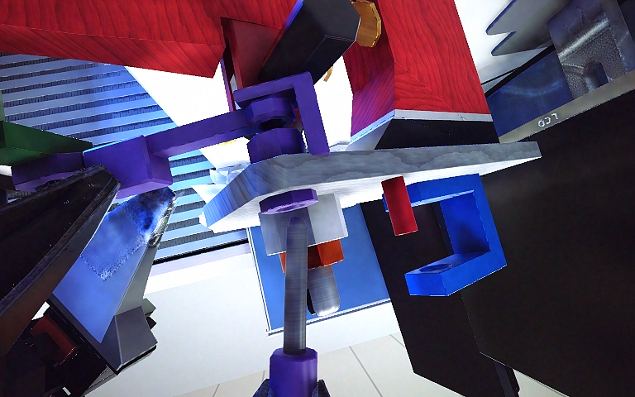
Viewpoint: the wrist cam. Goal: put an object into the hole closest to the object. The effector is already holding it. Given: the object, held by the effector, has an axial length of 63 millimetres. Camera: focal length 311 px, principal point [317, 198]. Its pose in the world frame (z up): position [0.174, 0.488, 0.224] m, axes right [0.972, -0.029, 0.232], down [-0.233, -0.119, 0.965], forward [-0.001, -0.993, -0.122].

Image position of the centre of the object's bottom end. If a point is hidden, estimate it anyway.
[297, 217]

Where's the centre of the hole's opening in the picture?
[290, 207]

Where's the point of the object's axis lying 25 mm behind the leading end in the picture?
[295, 295]

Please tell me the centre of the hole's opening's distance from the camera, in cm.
10.4 cm

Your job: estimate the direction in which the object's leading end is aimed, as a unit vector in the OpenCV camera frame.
[0.01, -0.98, 0.20]

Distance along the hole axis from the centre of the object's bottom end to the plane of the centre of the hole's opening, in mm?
4 mm

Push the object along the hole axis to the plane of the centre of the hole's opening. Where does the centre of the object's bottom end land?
[295, 206]

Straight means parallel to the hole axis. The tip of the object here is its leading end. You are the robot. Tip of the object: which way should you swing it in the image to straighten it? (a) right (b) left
b

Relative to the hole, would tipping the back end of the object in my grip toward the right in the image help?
Yes

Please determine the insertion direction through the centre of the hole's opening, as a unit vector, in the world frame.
[0.00, 0.00, -1.00]

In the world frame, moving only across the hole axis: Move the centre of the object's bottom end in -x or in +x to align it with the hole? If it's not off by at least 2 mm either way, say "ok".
ok

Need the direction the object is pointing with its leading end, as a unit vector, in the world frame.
[0.24, -0.08, -0.97]

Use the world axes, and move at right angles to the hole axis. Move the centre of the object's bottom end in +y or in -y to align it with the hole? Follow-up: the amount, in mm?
Unclear from this view: somewhere between 8 mm -y and 2 mm +y. I'd look again from closer, or from another side.
